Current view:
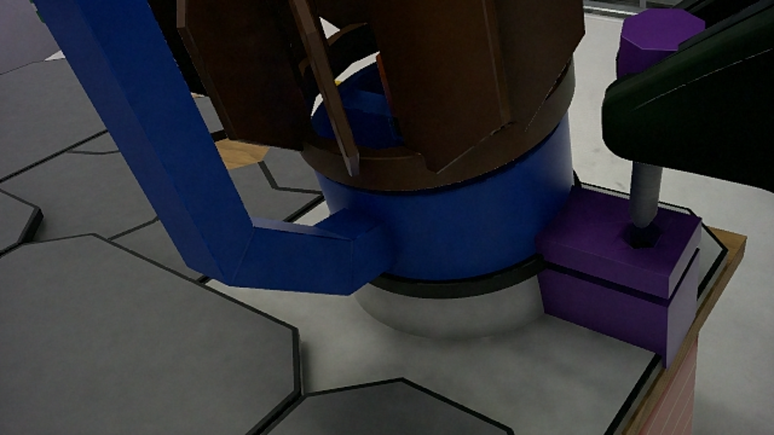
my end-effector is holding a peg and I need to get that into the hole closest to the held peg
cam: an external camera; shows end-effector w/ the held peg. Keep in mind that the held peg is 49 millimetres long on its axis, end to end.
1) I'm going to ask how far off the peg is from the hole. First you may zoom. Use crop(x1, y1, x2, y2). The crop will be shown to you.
crop(570, 150, 700, 280)
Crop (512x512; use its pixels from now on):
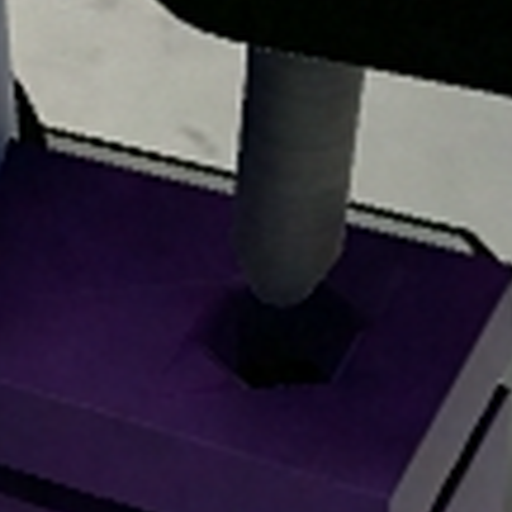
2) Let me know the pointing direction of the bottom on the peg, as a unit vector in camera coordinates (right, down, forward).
[0.15, 0.71, 0.68]
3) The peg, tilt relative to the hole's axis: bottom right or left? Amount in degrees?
4.5° left
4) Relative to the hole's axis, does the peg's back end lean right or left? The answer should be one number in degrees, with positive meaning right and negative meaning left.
4.5
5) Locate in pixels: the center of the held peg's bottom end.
[280, 289]
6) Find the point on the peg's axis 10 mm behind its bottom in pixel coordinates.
[294, 159]
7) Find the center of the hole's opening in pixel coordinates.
[281, 329]
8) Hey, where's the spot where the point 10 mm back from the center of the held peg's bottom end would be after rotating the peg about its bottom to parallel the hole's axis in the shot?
[279, 157]
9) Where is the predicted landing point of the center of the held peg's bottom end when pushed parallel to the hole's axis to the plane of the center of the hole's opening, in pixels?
[280, 331]
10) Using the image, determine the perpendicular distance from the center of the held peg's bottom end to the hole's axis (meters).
0.0002
